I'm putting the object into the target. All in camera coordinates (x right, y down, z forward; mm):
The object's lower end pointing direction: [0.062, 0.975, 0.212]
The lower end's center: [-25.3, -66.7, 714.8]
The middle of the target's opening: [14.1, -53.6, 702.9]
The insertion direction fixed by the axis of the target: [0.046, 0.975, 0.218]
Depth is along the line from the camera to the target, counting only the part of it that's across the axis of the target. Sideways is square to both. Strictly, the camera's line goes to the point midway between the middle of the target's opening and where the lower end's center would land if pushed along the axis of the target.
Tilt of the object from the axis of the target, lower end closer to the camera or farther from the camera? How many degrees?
0°
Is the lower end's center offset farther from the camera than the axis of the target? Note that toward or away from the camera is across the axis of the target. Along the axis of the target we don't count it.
yes
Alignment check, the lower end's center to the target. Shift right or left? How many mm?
right, 38.6 mm
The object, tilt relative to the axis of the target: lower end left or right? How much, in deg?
right, 1°
